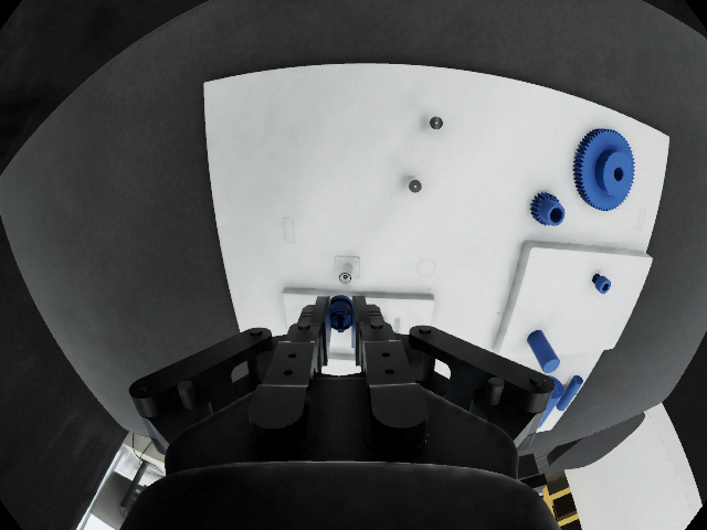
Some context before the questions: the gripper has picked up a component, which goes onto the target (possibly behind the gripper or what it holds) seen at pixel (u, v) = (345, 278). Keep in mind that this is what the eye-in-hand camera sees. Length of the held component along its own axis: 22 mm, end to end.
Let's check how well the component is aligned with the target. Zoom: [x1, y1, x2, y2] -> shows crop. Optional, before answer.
[300, 250, 420, 370]
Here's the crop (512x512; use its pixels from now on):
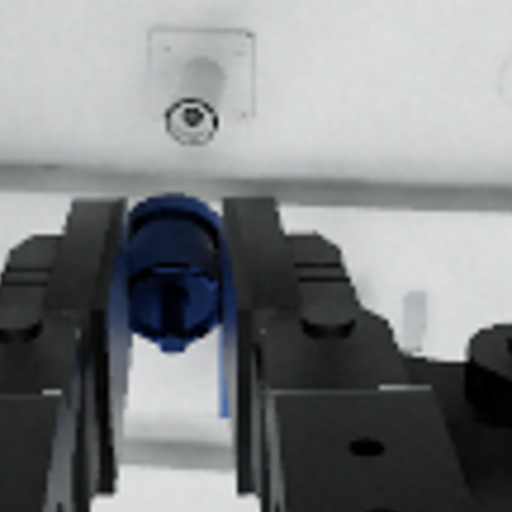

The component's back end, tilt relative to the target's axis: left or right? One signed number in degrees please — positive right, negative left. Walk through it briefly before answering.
Leading end at (172, 236)
20 mm back along its center line: (171, 333)
If it were straight, that would be at (151, 329)
The difference has a component of 20.7 px right
At about 8.45 px/mm, that's 20.7 / 8.45 = 2.4 mm
Its back end leans asin(2.4 / 20) = 7° that way, so its leading end points left
Answer: 7

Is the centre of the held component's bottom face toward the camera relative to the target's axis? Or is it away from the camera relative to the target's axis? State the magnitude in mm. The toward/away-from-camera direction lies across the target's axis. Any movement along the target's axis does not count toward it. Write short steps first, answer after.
Leading end at (172, 236), target at (191, 123)
Gap along the axis ≈ 36.0 mm
Pushed straight on, it lands at (201, 108)
Its miss has a component of 17.2 px toward the camera
Scale that way ≈ 5.51 px/mm
Offset = 17.2 / 5.51 = 3.1 mm
Answer: Toward, 3.1 mm

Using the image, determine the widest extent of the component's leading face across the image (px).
108 px

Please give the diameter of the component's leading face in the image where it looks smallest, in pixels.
87 px

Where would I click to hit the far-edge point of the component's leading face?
(162, 277)

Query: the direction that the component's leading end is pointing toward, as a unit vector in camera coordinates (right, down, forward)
[-0.03, -0.47, 0.88]

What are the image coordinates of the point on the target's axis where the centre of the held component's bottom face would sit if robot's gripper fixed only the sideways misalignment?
(160, 253)

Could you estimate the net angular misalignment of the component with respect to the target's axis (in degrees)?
7 deg
